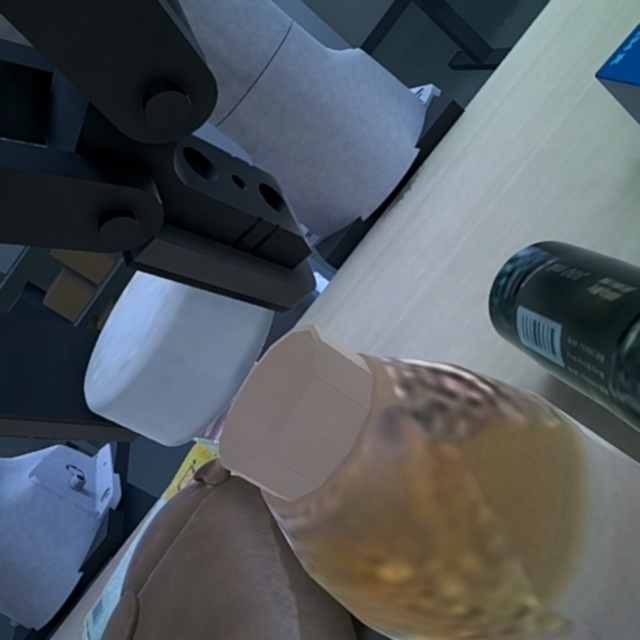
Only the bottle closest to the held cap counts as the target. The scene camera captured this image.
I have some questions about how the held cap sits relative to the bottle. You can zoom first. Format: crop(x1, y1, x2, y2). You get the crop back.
crop(90, 230, 430, 570)
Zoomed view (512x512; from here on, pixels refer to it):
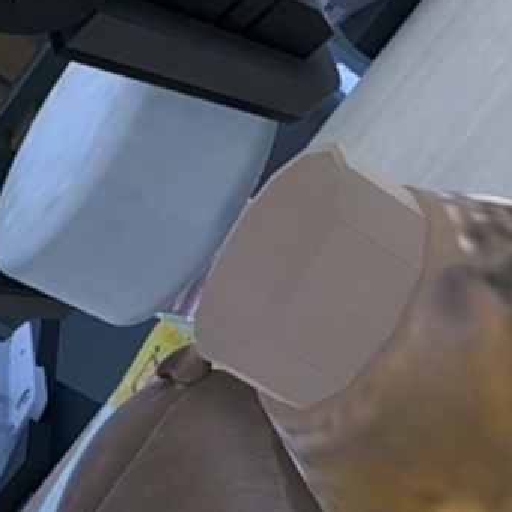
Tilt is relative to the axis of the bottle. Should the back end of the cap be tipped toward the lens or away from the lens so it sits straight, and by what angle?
Away from the lens, 4.4°
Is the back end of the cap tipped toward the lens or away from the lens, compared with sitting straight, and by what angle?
Toward the lens, 4.4°
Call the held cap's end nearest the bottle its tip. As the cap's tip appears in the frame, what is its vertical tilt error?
Tip tilted up
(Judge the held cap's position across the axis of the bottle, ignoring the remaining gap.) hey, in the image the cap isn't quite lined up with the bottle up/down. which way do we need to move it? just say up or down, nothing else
down
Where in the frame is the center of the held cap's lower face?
(188, 184)
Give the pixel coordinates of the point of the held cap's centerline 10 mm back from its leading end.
(122, 147)
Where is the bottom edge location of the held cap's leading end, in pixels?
(110, 320)
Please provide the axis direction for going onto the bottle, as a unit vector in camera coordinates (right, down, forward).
[0.76, 0.53, 0.37]
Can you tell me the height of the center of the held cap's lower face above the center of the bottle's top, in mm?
14
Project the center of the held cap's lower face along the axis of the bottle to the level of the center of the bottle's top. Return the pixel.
(274, 239)
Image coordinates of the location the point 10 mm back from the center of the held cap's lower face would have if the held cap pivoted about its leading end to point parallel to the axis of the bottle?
(122, 143)
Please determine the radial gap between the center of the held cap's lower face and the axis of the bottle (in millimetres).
2
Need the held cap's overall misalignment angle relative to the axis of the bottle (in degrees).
5.3
